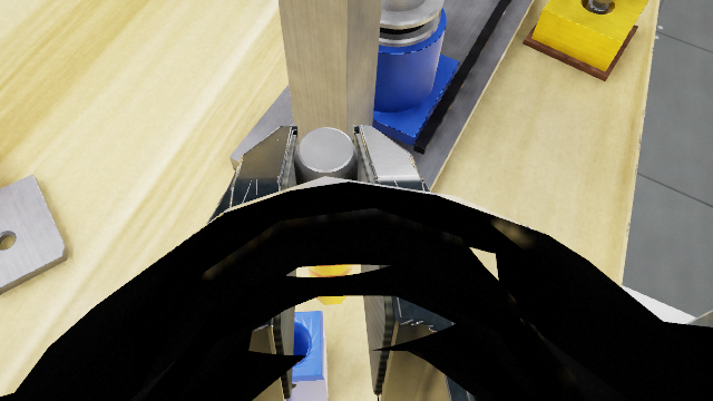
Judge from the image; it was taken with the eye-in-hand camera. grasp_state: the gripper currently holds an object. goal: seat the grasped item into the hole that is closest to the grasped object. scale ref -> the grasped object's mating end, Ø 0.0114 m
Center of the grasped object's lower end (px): [331, 286]
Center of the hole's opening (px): [288, 343]
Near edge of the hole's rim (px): [291, 365]
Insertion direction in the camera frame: [-0.02, 0.51, 0.86]
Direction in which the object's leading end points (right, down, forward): [-0.03, 0.52, 0.85]
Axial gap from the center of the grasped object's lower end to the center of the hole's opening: 34.8 mm
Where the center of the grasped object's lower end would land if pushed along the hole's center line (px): [333, 322]

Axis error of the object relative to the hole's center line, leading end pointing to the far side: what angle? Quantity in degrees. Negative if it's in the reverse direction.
-1

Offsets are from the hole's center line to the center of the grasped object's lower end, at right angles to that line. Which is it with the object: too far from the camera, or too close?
Too far from the camera, 3.9 mm.

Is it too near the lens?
No

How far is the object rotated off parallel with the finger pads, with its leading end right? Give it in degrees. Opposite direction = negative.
+1
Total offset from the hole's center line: 16.9 mm
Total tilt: 1°
